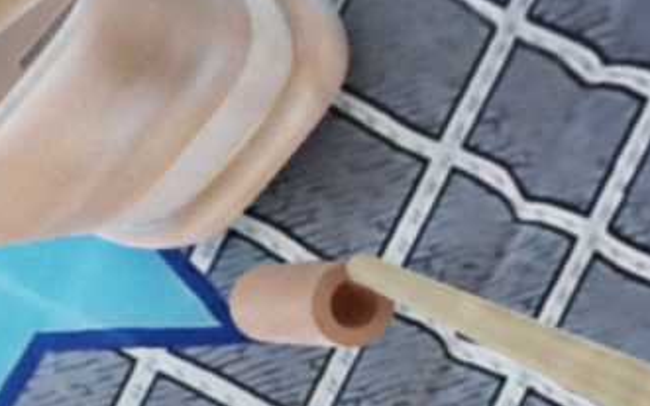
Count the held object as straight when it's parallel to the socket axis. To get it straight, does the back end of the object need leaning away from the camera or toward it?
Away from the camera
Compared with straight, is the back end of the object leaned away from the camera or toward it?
Toward the camera
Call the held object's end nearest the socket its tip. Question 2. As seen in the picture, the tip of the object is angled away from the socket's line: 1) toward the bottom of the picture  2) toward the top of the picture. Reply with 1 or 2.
2
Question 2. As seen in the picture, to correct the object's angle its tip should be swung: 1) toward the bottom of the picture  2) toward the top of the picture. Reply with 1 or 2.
1
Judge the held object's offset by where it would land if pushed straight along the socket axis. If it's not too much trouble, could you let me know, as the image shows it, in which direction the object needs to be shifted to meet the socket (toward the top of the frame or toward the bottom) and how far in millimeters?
Toward the bottom of the frame, 7.2 mm
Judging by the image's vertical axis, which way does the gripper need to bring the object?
Down
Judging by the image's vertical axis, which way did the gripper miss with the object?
Up
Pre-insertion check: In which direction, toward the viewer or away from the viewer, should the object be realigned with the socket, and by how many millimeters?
Toward the viewer, 0.7 mm
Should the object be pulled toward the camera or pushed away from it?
pulled
